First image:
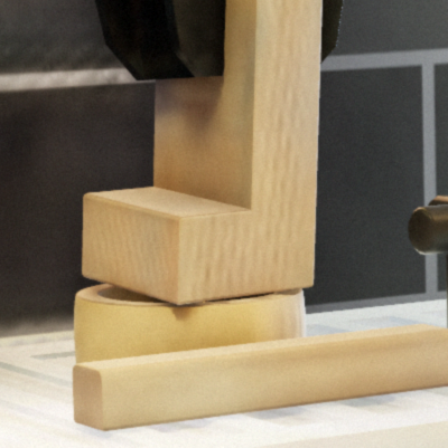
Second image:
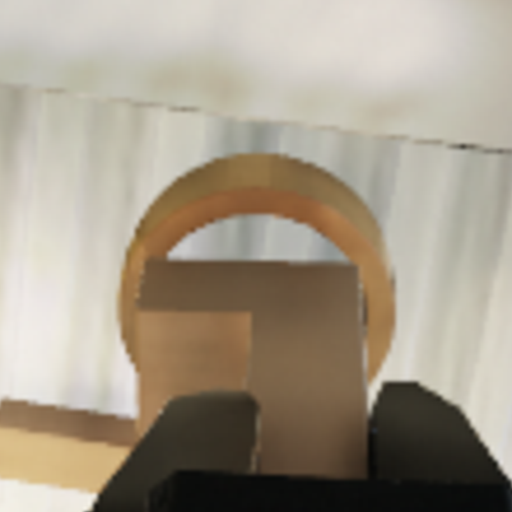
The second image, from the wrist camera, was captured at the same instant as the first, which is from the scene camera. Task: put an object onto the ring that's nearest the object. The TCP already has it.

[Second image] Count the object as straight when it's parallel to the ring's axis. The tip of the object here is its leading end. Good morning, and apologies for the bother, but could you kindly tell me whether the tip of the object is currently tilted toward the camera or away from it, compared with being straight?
Toward
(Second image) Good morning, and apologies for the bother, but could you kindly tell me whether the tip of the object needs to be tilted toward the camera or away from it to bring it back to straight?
Away
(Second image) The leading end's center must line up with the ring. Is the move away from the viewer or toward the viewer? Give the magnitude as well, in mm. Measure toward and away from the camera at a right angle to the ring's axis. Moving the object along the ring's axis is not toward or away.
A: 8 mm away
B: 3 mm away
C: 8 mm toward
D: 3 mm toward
D
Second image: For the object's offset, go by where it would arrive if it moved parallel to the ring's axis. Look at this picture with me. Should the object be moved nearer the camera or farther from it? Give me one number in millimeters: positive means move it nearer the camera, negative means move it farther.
+3 mm
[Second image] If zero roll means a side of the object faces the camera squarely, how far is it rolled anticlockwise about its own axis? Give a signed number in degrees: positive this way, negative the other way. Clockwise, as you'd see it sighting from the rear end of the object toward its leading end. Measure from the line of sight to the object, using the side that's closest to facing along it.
2
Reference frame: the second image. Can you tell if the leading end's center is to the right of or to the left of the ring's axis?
Left
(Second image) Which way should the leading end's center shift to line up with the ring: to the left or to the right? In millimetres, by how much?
1 mm right
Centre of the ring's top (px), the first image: [189, 292]
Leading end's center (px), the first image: [197, 282]
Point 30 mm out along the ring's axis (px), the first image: [184, 121]
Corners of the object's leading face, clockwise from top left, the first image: [80, 277], [215, 260], [314, 287], [177, 305]
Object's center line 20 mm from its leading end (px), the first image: [199, 168]
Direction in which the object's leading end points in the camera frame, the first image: [-0.02, 0.99, 0.17]
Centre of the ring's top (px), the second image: [256, 317]
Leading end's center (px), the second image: [250, 345]
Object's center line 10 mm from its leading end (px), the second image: [248, 383]
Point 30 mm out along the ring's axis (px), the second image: [251, 420]
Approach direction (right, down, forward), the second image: [0.04, -0.26, 0.96]
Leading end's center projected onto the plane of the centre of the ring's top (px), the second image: [250, 338]
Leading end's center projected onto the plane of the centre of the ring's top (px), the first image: [197, 294]
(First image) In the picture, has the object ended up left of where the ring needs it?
No
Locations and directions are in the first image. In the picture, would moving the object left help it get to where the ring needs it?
Yes
